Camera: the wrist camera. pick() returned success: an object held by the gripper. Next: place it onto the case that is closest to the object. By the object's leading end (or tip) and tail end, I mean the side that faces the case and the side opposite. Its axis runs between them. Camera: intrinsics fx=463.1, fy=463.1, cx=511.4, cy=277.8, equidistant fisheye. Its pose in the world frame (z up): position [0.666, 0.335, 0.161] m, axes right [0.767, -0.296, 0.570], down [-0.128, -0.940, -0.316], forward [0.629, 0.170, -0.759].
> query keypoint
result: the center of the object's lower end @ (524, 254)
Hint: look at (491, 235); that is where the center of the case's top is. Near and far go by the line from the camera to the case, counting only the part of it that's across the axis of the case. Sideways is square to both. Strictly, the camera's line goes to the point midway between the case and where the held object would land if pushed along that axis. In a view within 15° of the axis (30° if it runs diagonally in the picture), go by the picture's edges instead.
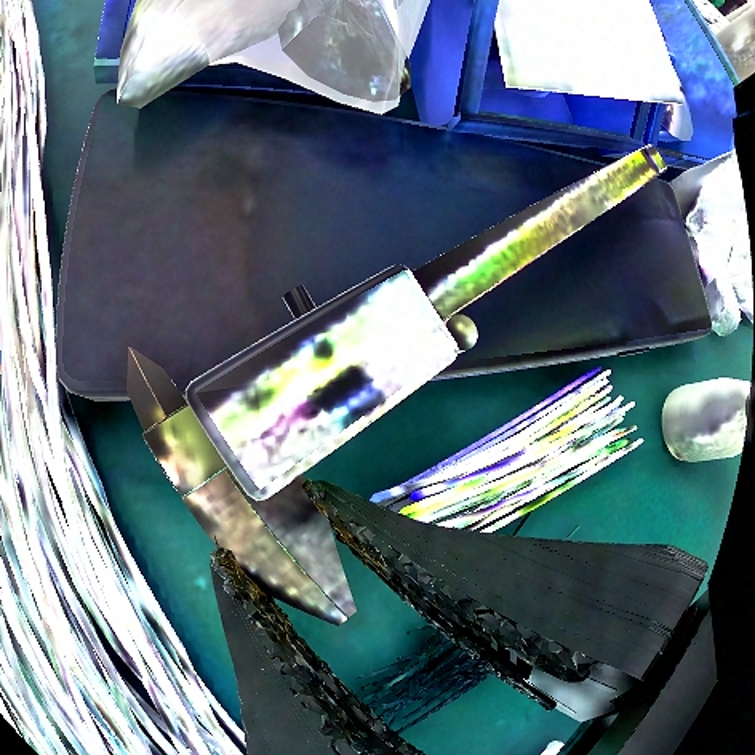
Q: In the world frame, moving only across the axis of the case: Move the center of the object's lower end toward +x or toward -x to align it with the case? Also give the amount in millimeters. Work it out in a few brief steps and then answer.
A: Move toward the bottom of the picture ≈ -12.2 mm, along [0.36, -0.93, 0.00]
Move away from the viewer ≈ 13.5 mm, along [0.93, 0.36, 0.00]
x: -12.2 × 0.36 + 13.5 × 0.93 = 8.2 mm
=> +x, 8.2 mm
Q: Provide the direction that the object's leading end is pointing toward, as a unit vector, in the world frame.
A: [0.00, 0.00, -1.00]
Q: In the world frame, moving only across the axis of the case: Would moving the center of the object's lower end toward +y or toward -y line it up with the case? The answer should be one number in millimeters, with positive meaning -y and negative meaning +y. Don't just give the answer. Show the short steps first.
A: Move toward the bottom of the picture ≈ -12.2 mm, along [0.36, -0.93, 0.00]
Move away from the viewer ≈ 13.5 mm, along [0.93, 0.36, 0.00]
y: -12.2 × -0.93 + 13.5 × 0.36 = 16.2 mm
=> -16.2
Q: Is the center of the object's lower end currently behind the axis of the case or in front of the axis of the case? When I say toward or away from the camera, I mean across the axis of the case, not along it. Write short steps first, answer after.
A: Leading end at (524, 254), case at (491, 235)
Gap along the axis ≈ 24.2 mm
Pushed straight on, it lands at (486, 277)
Its miss has a component of 27.1 px toward the viewer
Scale that way ≈ 2.0 px/mm
Offset = 27.1 / 2.0 = 13.6 mm
=> In front
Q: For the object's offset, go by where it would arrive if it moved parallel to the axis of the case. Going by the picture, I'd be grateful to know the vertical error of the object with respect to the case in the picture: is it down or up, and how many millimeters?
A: Down, 12.2 mm
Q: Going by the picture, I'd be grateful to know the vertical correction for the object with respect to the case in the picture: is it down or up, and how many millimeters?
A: Up, 12.2 mm
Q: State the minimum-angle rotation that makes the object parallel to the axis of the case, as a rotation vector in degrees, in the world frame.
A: [0, 0, 0]
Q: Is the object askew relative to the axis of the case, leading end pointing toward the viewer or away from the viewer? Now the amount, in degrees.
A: 0°
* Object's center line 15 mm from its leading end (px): (552, 237)
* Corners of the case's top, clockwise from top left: (101, 85), (672, 181), (716, 331), (55, 390)
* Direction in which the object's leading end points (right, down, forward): [-0.57, 0.32, 0.76]
